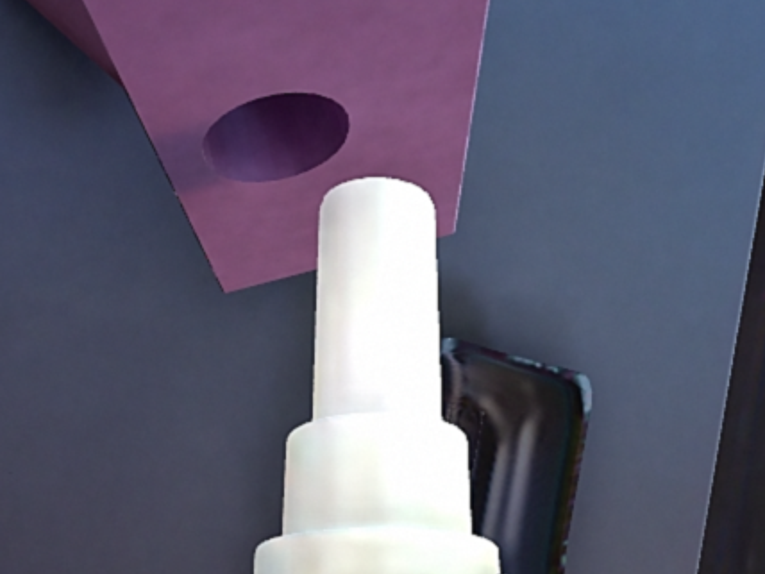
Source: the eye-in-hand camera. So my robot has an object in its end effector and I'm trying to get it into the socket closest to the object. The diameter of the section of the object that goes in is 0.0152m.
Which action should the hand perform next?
Tilt the object's tail end 15° right and 4° to the far side, pivoting on its leading end. Shift the object 10.6 mm left. Then push it straight in.
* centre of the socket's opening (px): [277, 140]
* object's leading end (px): [377, 204]
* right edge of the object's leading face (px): [434, 201]
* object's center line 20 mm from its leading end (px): [377, 344]
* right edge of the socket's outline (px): [349, 119]
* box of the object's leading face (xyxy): [319, 173, 434, 232]
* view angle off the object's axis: 59°
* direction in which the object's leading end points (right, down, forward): [-0.01, -0.90, 0.43]
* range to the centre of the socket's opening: 12.2 cm
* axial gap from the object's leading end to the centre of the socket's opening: 14.9 mm
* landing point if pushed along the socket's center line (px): [348, 114]
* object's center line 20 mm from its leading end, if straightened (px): [420, 341]
